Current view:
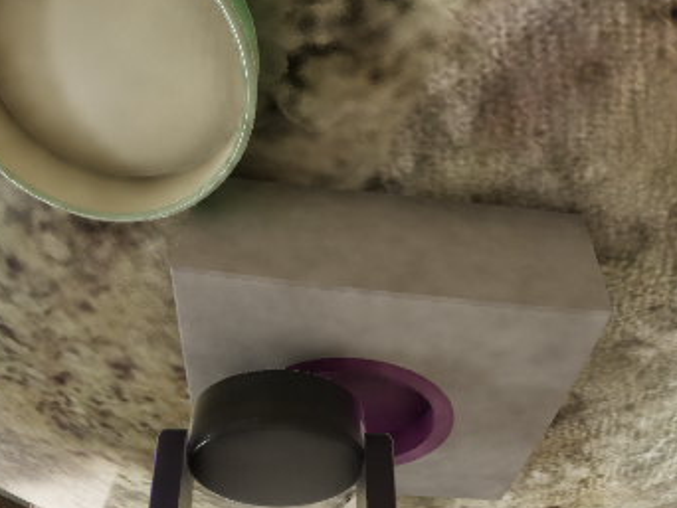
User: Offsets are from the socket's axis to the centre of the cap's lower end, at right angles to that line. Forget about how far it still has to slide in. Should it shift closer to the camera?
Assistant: No
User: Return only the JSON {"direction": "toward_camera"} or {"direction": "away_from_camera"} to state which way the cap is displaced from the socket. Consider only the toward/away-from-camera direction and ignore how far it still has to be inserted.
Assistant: {"direction": "toward_camera"}
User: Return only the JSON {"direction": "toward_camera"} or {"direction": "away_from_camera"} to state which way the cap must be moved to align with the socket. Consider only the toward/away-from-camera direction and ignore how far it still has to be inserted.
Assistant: {"direction": "away_from_camera"}
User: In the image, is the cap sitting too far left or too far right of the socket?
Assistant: Left
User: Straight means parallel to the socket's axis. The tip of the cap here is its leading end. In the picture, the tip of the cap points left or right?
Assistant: left
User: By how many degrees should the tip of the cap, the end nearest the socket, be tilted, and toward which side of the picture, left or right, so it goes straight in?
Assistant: 8° to the right
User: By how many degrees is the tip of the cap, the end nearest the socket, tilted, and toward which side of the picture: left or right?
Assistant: 8° to the left
